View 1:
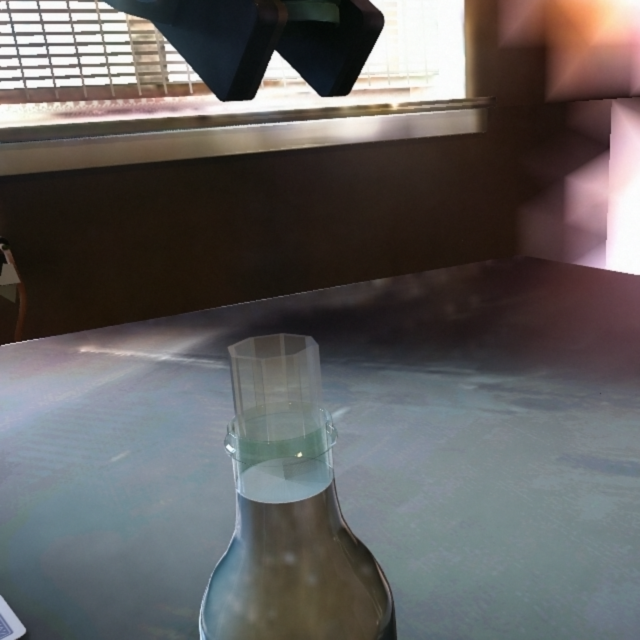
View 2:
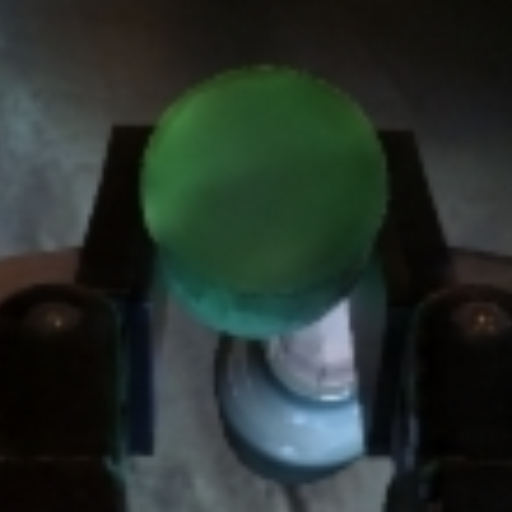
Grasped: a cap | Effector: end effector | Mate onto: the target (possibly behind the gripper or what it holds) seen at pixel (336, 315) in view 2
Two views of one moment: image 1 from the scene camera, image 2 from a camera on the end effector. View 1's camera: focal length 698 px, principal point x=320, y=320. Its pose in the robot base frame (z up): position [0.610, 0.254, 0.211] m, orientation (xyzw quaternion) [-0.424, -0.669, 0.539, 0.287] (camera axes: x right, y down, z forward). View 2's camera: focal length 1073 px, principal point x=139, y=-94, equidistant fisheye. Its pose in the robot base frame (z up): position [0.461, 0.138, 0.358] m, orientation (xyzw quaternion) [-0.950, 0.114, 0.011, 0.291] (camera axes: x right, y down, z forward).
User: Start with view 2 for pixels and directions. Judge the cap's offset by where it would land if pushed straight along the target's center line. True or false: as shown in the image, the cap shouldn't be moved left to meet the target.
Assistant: True

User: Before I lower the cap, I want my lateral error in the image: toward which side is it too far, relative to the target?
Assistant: The left.

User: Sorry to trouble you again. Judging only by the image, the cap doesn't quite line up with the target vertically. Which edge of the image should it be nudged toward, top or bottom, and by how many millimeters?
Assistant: Top, 3 mm

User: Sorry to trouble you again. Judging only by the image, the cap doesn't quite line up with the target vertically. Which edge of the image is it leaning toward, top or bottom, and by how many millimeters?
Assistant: Bottom, 3 mm
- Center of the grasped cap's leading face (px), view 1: x=282, y=30
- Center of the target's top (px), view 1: x=272, y=345
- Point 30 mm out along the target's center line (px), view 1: x=259, y=209
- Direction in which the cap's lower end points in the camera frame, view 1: [0.08, 0.96, 0.26]
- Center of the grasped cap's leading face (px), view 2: x=260, y=236
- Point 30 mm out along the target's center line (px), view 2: x=352, y=276
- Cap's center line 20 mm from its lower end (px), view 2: x=264, y=184
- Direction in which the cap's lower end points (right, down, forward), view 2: [0.08, 0.55, 0.83]
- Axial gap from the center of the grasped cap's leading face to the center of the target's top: 67 mm
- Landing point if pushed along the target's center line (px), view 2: x=253, y=336
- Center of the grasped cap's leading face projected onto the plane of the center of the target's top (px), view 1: x=306, y=327

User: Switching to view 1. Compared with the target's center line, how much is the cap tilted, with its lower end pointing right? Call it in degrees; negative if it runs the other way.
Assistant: 0
